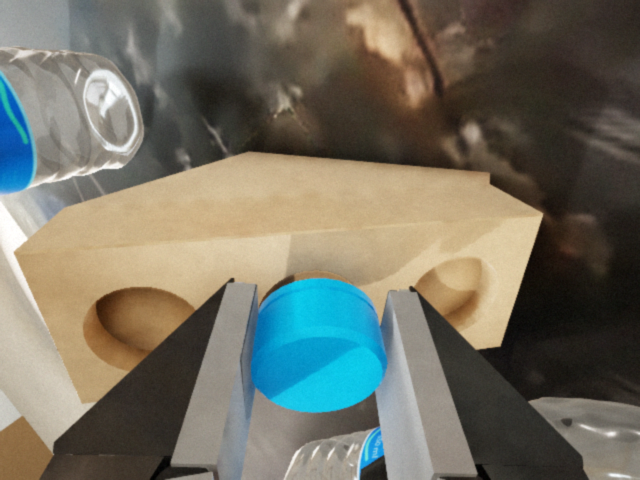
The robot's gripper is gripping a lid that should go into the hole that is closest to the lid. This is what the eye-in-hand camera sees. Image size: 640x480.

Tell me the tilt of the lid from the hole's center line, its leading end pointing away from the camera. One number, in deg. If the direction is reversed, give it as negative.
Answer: -6

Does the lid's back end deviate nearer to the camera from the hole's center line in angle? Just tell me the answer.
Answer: no

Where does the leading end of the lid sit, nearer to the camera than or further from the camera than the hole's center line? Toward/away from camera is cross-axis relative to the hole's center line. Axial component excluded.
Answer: nearer
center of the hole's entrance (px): (310, 314)
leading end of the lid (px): (316, 322)
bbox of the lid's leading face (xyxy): [256, 277, 377, 360]
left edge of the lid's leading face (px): (257, 331)
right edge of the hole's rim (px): (360, 301)
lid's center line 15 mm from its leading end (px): (319, 376)
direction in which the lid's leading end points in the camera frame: [-0.05, -0.58, 0.82]

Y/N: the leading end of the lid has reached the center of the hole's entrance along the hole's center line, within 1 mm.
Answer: no
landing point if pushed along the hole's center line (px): (308, 289)
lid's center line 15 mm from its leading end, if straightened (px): (329, 369)
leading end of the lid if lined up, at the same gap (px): (318, 349)
